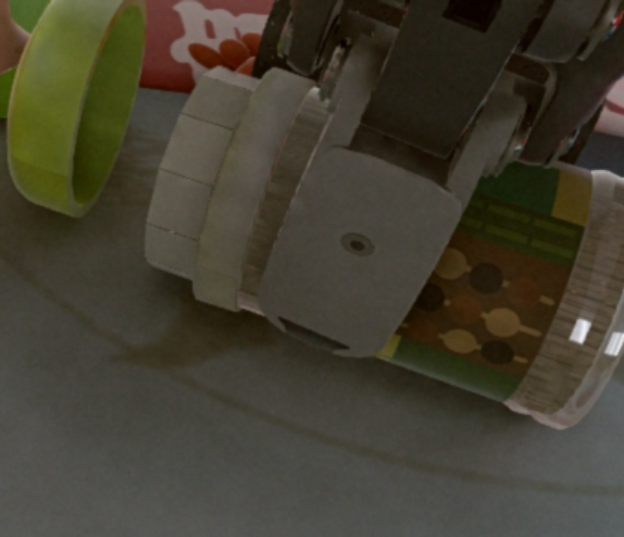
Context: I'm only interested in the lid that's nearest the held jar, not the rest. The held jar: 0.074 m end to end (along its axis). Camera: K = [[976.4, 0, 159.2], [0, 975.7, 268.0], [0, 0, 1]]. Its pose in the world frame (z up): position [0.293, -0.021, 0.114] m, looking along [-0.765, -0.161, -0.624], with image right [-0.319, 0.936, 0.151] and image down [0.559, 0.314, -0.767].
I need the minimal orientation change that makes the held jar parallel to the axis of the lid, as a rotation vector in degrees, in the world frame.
[-1, 0, 5]
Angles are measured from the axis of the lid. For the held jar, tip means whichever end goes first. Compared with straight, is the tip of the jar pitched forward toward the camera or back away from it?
The tip is pitched back away from the camera.
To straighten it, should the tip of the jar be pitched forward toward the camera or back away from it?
The tip should be pitched forward toward the camera.
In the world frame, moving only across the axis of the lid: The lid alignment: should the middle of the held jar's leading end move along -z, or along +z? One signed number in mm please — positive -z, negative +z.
-2.2
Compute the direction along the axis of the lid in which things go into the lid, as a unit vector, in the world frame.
[0.04, -1.00, 0.00]
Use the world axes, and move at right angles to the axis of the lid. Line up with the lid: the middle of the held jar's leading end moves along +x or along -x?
-x
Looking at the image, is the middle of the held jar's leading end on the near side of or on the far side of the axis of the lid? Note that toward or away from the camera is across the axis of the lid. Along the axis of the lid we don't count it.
Near side
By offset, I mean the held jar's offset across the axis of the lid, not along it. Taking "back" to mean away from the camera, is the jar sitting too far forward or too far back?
too far forward
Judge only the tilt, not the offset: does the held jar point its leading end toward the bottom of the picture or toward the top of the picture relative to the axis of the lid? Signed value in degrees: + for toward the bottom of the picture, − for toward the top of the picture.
-2
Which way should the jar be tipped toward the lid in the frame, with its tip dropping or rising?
dropping
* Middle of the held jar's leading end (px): (184, 168)
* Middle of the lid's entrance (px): (109, 107)
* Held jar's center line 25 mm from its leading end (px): (318, 212)
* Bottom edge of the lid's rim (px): (81, 206)
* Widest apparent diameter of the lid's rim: 209 px
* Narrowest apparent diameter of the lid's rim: 46 px
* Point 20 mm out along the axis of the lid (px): (211, 136)
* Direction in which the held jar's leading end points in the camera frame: [-0.92, -0.33, 0.20]
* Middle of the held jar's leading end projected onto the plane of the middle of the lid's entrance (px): (91, 140)
